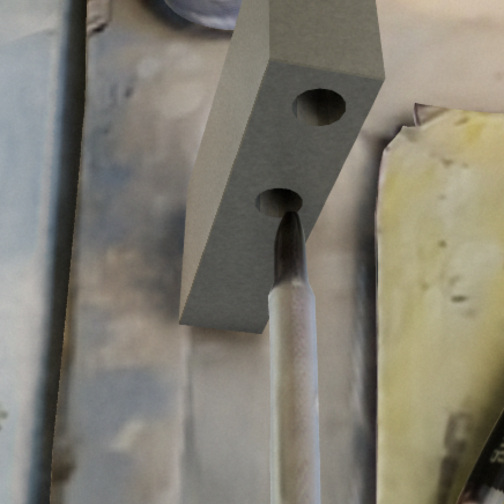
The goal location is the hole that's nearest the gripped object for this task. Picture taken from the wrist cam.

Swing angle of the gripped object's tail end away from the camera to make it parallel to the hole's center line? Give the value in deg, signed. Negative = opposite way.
4

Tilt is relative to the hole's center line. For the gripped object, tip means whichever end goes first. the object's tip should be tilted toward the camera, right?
yes

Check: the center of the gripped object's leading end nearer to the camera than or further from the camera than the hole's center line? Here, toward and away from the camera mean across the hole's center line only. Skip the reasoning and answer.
Further

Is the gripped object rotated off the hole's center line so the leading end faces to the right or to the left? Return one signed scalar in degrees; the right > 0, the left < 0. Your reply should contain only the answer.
1

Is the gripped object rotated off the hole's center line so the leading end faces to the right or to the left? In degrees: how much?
Right, 1°
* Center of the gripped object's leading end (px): (291, 214)
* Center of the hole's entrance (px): (278, 203)
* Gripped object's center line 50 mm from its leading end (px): (291, 413)
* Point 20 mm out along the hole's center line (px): (279, 276)
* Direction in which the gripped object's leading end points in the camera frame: [0.01, -0.71, 0.70]
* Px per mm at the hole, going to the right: 4.3
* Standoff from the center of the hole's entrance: 2 mm
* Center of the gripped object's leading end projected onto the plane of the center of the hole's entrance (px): (291, 208)
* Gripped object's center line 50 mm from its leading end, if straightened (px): (296, 420)
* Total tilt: 4°
